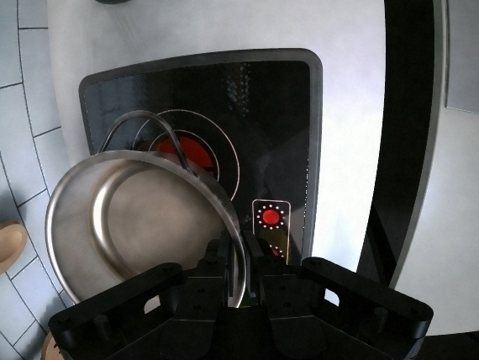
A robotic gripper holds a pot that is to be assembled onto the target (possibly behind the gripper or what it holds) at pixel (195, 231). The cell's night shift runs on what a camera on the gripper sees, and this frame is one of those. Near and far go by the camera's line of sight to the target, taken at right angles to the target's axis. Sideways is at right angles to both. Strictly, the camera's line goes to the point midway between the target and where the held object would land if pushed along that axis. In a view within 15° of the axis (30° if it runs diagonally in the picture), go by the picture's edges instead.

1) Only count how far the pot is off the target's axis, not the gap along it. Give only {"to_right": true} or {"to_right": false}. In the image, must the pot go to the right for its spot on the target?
{"to_right": true}
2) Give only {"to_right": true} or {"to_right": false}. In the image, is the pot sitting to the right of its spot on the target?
{"to_right": false}
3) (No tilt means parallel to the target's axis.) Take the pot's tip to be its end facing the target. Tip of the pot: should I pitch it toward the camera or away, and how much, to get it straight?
Toward, 15°
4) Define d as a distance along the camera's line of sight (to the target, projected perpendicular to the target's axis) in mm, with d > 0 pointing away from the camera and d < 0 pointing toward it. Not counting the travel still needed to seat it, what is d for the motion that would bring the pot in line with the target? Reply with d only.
16.5
